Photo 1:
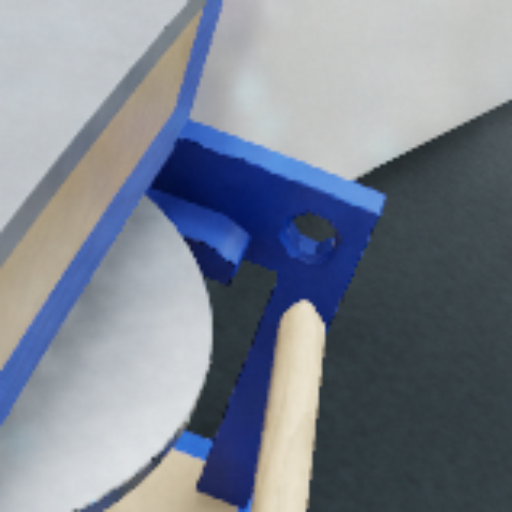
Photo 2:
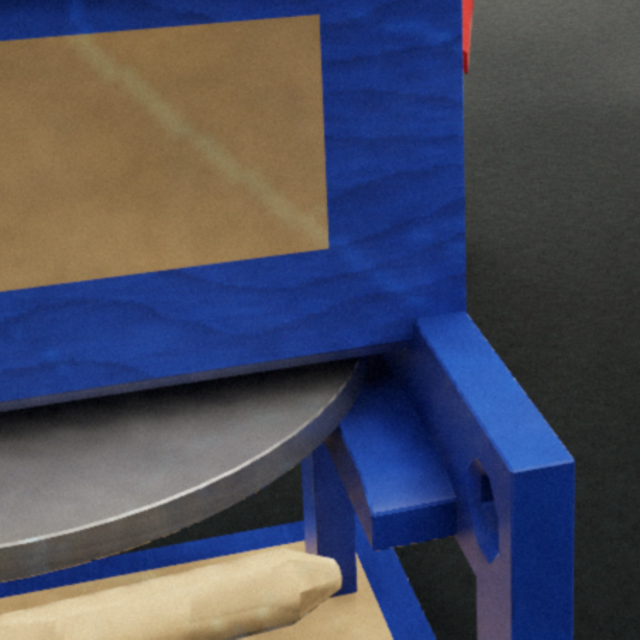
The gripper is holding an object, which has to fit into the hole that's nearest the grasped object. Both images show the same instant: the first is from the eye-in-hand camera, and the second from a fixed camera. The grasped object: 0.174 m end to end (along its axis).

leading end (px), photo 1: (304, 307)
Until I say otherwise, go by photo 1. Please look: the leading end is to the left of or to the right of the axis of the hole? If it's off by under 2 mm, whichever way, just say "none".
right
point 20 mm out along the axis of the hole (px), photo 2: (321, 542)
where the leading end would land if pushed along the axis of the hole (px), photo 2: (493, 542)
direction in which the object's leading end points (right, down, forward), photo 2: [0.89, -0.10, 0.44]
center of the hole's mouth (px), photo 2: (483, 510)
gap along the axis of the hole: 19 mm
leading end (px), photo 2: (337, 574)
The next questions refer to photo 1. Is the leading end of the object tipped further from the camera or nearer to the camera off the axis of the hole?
further
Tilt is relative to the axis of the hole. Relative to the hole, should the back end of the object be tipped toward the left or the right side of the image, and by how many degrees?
Toward the left side, 8 degrees
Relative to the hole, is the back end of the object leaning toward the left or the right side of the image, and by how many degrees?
Toward the right side, 8 degrees
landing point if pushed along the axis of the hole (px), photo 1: (324, 252)
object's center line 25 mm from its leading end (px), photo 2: (121, 627)
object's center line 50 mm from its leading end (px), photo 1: (279, 502)
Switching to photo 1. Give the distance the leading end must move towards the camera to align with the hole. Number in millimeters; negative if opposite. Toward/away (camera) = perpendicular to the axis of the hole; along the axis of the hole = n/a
2
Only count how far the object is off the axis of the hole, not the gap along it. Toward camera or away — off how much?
2 mm away from the camera.
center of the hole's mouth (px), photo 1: (310, 237)
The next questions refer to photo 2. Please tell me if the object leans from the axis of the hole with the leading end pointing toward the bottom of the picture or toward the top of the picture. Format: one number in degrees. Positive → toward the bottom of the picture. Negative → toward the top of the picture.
-2
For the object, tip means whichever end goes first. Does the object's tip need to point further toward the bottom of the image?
Yes
